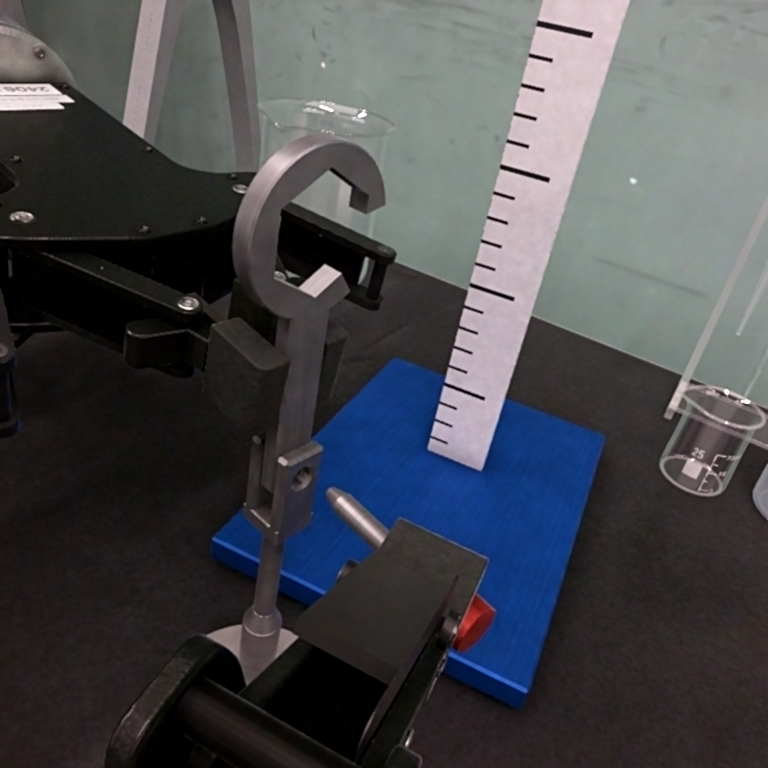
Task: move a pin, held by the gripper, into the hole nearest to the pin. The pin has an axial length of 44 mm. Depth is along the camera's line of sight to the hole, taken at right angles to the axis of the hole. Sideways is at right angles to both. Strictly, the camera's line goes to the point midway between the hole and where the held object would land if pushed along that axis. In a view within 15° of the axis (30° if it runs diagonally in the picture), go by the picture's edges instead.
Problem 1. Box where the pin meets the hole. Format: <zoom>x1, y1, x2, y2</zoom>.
<zoom>230, 440, 400, 610</zoom>
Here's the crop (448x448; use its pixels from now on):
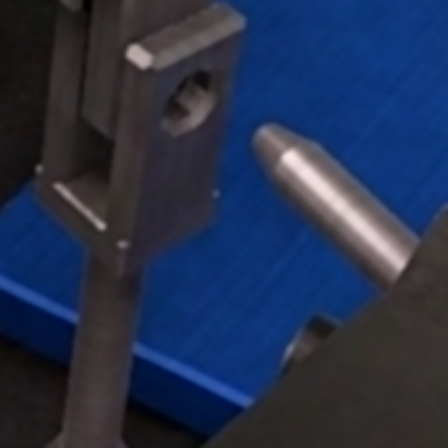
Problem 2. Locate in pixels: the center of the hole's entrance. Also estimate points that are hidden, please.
(192, 99)
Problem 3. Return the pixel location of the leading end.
(262, 135)
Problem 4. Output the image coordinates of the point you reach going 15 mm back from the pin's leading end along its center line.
(381, 248)
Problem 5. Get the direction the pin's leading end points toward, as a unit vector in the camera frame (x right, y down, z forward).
[-0.67, -0.51, 0.54]
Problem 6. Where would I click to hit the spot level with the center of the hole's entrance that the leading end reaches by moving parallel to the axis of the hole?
(174, 61)
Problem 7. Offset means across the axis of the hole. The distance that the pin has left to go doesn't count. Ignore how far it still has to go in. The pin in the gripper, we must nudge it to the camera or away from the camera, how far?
Away from the camera, 6.5 mm.
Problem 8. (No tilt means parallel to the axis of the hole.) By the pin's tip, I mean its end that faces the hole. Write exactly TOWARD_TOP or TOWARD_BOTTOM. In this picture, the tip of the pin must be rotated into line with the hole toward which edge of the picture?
TOWARD_BOTTOM
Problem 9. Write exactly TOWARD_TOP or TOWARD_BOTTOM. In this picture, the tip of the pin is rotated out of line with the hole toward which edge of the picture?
TOWARD_TOP
